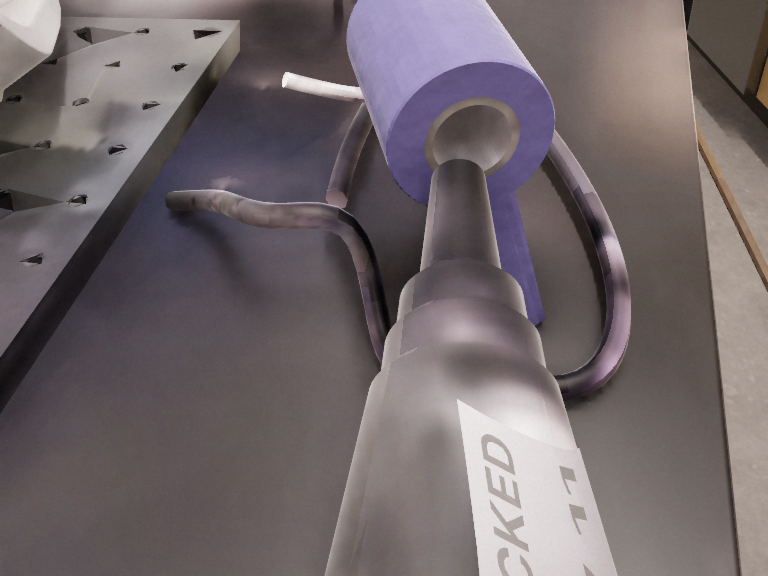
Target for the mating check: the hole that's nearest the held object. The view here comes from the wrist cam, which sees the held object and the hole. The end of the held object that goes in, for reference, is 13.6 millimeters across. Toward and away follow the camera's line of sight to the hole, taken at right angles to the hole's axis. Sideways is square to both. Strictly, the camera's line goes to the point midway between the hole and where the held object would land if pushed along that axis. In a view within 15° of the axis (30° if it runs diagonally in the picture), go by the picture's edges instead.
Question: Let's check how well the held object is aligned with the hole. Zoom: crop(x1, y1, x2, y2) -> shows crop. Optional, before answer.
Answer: crop(240, 30, 640, 430)
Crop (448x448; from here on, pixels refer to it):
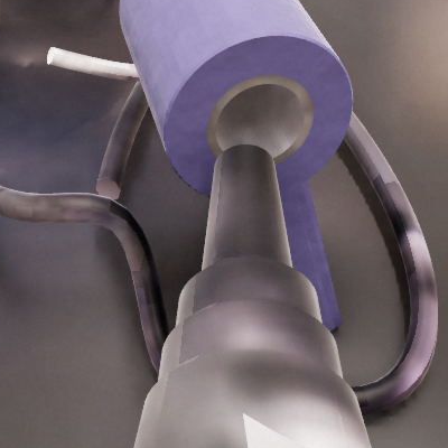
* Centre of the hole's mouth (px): (260, 124)
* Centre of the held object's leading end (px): (244, 167)
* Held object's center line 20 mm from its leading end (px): (246, 256)
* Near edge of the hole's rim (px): (243, 90)
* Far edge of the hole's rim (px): (275, 157)
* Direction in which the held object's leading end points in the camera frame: [0.04, -0.77, 0.64]
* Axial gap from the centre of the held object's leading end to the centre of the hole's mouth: 8.7 mm

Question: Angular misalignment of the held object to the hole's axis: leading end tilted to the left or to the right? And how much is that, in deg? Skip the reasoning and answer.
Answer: 15 degrees right

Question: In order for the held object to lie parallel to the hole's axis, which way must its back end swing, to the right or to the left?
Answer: Right

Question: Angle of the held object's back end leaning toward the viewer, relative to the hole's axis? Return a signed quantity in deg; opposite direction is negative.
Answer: 0

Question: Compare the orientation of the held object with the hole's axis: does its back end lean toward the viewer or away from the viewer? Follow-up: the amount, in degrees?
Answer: 0 degrees
